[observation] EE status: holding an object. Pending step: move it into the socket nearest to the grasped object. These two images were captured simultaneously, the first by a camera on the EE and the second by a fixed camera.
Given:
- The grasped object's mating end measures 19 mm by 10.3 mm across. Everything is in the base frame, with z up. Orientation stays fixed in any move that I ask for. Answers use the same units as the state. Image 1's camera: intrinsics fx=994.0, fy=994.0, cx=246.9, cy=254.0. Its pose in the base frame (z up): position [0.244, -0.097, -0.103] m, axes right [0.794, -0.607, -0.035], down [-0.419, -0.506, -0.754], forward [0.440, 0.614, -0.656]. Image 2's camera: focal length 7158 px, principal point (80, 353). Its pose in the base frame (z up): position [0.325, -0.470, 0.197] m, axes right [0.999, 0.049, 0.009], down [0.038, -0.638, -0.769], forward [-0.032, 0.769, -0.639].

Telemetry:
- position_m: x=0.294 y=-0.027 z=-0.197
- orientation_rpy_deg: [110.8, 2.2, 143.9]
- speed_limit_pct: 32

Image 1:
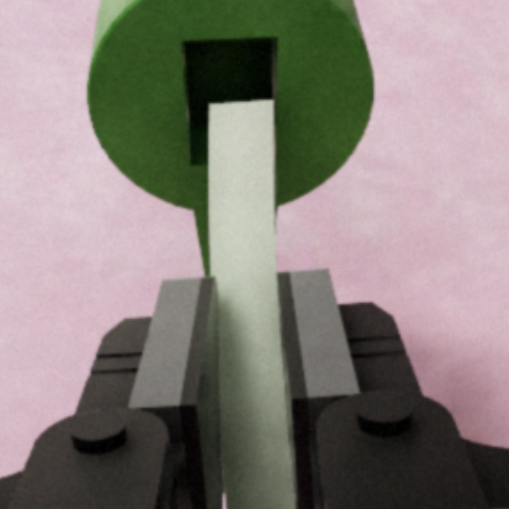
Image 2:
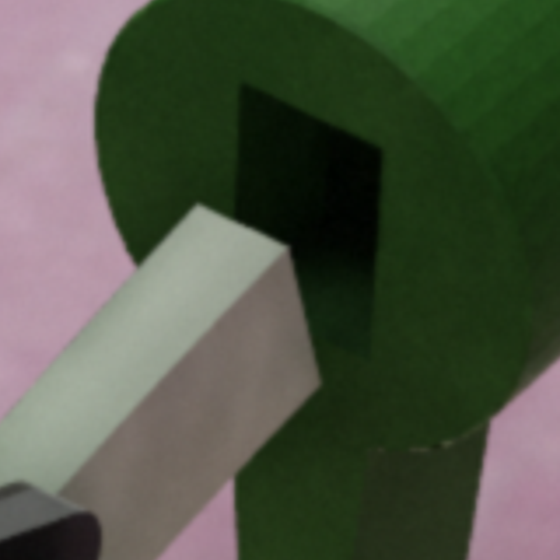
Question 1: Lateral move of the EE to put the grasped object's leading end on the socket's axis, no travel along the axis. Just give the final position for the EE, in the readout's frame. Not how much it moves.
x=0.293 y=-0.026 z=-0.195
